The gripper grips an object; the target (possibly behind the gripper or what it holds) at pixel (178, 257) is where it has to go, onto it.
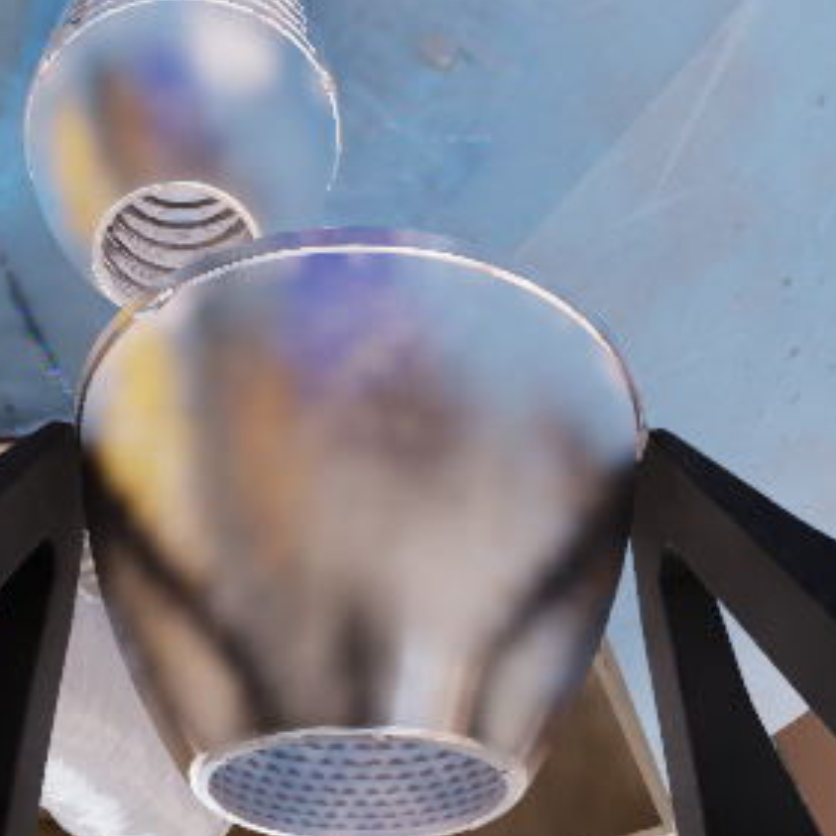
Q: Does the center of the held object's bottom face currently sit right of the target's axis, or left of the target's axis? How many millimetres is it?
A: right, 24 mm

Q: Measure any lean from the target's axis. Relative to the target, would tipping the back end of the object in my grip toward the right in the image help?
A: Yes

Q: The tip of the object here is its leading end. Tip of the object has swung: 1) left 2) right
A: 2

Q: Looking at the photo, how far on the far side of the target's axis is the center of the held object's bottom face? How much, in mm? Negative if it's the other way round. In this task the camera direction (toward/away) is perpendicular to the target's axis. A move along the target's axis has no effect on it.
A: -10

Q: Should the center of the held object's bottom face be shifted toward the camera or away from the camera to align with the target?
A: away

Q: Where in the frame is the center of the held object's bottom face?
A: (358, 458)

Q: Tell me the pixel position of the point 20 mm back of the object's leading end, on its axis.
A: (357, 591)

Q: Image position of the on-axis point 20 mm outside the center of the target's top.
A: (177, 327)

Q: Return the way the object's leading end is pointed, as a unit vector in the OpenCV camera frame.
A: [-0.02, -0.54, 0.84]

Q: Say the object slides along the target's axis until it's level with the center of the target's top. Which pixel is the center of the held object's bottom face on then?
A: (308, 201)
